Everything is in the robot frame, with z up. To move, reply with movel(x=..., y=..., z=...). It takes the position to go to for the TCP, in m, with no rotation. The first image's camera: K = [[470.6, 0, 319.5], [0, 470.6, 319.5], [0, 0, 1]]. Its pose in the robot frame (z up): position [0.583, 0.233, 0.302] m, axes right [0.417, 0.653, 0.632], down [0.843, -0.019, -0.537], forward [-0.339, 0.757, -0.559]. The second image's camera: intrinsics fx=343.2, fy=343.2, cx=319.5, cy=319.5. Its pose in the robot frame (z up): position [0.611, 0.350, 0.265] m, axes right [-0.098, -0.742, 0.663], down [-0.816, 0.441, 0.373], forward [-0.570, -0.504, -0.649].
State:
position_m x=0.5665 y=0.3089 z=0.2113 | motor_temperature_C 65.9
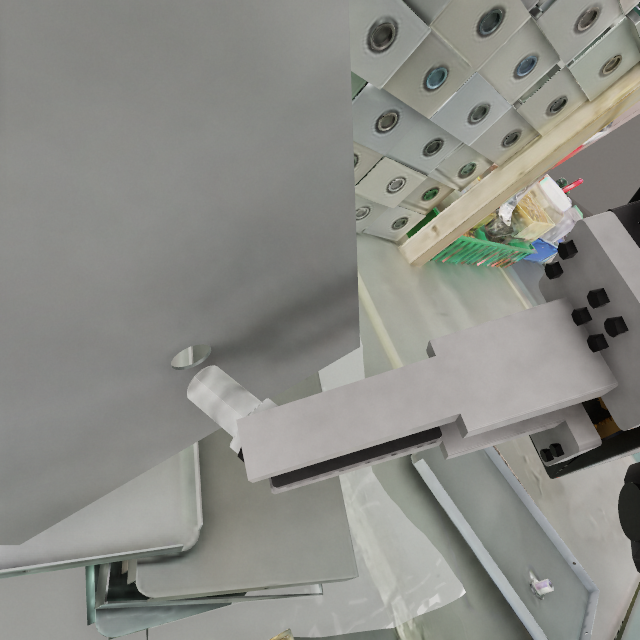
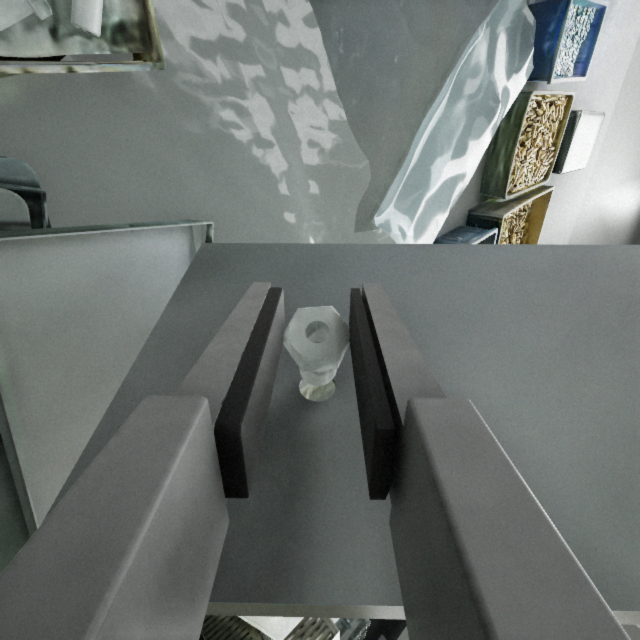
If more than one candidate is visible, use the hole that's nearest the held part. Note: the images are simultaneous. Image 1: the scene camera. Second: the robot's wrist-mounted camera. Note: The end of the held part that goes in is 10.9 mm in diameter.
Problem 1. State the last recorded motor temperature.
65.9 C

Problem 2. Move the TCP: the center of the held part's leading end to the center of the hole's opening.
movel(x=0.5586, y=0.3093, z=0.2102)
